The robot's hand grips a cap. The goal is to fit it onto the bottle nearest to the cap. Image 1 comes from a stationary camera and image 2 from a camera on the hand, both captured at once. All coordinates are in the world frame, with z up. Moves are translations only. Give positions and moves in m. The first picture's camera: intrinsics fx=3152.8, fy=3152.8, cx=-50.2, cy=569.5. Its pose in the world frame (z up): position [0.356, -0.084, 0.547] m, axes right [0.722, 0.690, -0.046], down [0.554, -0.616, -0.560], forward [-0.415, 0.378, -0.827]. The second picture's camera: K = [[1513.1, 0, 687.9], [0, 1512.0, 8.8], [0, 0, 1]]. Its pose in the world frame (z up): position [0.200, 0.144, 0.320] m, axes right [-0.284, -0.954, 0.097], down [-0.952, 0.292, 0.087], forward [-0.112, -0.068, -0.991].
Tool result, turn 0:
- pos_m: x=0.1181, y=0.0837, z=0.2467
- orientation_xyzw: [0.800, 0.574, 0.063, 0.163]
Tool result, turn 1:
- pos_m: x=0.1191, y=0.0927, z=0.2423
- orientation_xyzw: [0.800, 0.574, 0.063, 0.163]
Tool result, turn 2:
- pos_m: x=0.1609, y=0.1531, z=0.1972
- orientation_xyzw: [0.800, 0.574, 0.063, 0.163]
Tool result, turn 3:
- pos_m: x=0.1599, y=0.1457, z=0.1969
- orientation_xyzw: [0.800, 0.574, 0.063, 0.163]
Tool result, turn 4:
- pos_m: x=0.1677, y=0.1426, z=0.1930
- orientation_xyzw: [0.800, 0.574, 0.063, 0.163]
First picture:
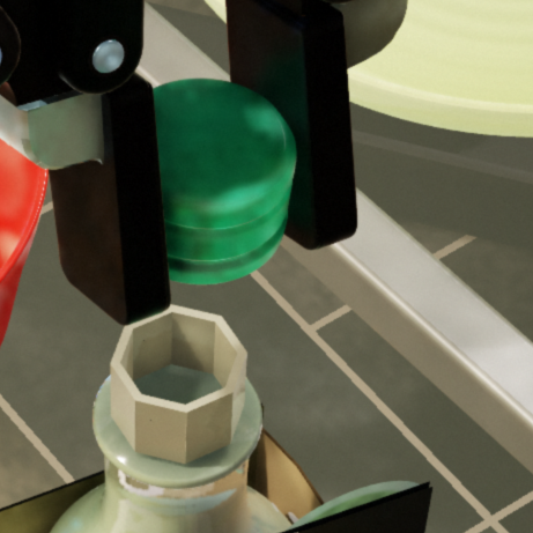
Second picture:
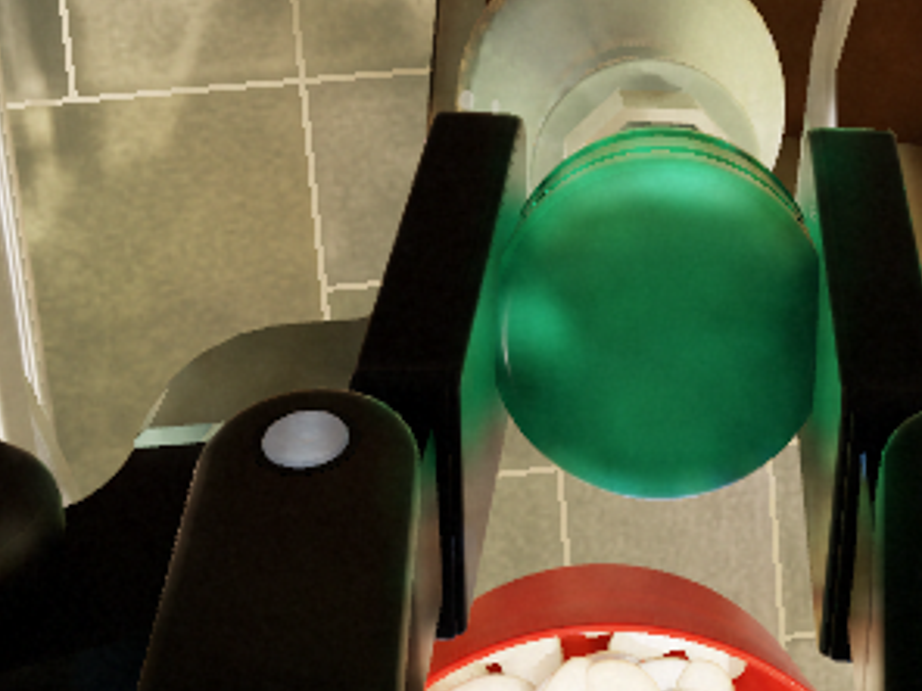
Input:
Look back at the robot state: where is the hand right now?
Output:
x=0.1677, y=0.1426, z=0.1930

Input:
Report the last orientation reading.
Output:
[0.800, 0.574, 0.063, 0.163]

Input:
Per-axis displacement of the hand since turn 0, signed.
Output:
x=0.0496, y=0.0589, z=-0.0537

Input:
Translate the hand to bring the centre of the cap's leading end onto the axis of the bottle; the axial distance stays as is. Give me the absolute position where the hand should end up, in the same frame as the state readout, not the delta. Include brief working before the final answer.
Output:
Now at x=0.1677, y=0.1426, z=0.1930
Move by x=-0.0009, y=-0.0019, z=0.0000
x: 0.1677 - 0.0009 = 0.1668
y: 0.1426 - 0.0019 = 0.1407
z: 0.1930 + 0.0000 = 0.1930
So: x=0.1668, y=0.1407, z=0.1930
